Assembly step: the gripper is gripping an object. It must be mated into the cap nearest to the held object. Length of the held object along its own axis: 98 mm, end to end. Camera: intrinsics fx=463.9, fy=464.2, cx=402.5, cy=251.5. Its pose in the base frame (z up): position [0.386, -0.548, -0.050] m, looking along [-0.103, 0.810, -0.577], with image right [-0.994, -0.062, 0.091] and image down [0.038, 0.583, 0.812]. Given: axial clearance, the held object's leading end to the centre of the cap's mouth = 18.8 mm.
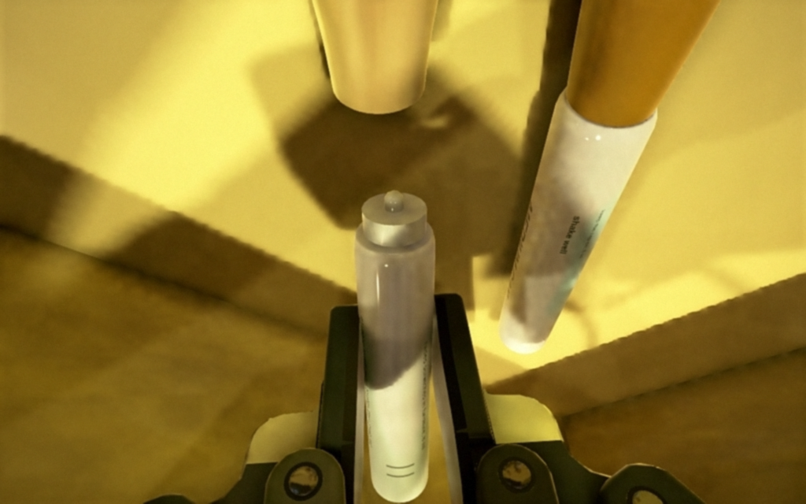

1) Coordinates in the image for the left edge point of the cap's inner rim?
[337, 86]
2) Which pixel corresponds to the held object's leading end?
[393, 191]
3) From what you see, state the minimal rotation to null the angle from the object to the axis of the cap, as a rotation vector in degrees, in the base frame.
[-19, -1, 1]
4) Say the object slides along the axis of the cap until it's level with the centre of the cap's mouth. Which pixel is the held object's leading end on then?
[392, 106]
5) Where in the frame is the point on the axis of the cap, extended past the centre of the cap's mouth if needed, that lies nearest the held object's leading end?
[382, 170]
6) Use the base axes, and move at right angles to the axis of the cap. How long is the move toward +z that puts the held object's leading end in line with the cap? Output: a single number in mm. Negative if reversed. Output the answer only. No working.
-5.5
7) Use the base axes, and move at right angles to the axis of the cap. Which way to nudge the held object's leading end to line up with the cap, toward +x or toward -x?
+x
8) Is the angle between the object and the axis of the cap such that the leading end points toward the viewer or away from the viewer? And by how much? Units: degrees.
19 degrees away
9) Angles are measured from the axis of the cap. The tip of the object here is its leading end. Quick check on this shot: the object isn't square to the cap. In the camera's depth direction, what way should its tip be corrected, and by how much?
Toward the camera, 19°
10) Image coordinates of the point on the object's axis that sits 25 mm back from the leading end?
[396, 293]
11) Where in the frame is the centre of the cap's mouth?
[378, 85]
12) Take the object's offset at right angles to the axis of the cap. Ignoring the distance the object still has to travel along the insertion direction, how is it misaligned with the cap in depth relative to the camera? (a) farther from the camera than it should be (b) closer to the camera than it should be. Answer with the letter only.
b
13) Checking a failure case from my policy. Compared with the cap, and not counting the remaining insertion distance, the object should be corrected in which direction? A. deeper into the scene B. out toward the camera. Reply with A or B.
A
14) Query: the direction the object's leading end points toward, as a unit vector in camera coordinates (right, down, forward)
[-0.01, -0.81, -0.58]
